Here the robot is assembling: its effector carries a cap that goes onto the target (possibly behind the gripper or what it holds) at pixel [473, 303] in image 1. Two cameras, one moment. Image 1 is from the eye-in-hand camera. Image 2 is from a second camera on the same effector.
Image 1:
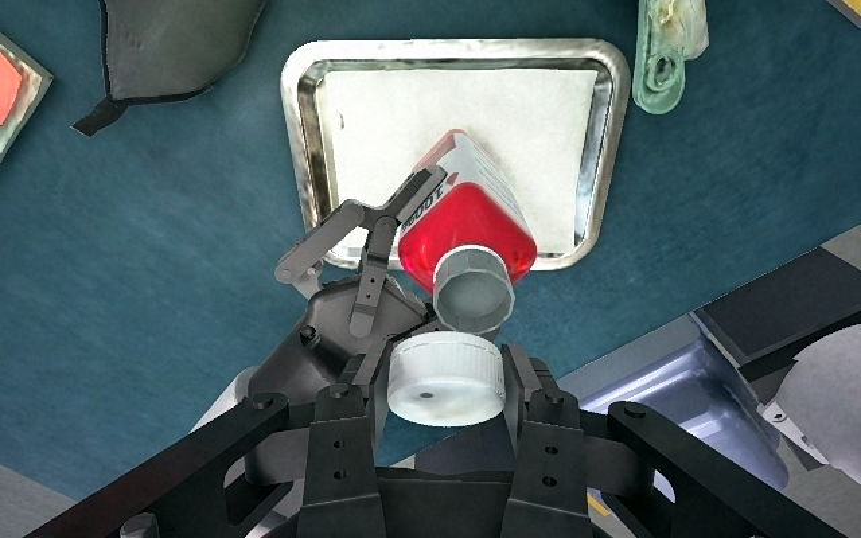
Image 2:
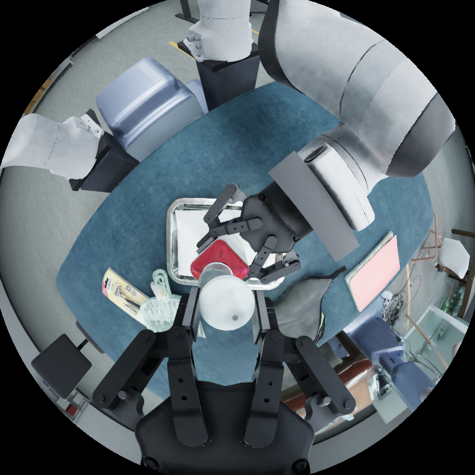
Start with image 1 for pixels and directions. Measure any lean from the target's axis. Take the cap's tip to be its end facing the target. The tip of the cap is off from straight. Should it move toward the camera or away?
away

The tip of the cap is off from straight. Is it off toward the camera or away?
toward

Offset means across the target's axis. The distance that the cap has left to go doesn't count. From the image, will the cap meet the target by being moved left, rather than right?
No

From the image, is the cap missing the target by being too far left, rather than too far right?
Yes

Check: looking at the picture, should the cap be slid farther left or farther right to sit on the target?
Farther right

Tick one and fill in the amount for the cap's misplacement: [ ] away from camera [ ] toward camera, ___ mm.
Away from camera, 1.5 mm

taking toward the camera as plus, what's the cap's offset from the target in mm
-1.5 mm

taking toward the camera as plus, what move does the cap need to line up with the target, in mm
+1.5 mm
